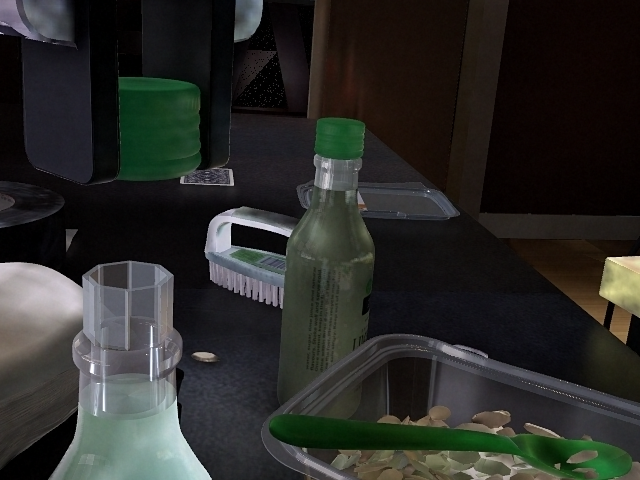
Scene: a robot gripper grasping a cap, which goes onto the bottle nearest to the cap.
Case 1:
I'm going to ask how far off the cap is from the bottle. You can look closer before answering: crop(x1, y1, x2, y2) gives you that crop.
crop(0, 90, 340, 430)
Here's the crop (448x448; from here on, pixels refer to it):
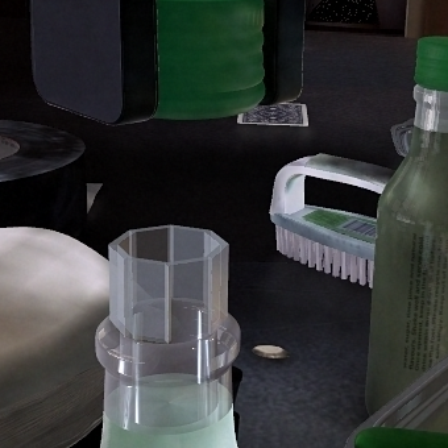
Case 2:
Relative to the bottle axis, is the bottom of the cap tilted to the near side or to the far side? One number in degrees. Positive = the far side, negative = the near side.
0
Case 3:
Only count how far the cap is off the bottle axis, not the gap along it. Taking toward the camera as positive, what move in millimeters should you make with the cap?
-7 mm
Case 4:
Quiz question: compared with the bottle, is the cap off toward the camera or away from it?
Toward it
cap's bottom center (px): x=184, y=103
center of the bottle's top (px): x=169, y=244
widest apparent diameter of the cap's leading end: 160 px
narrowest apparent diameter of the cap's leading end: 34 px
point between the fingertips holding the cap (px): x=179, y=97
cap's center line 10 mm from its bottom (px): x=184, y=41
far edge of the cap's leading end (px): x=184, y=87
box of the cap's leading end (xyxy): [103, 87, 263, 121]
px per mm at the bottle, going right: 5.9
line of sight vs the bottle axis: 70°
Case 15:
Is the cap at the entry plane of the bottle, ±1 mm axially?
no
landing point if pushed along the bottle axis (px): x=183, y=259
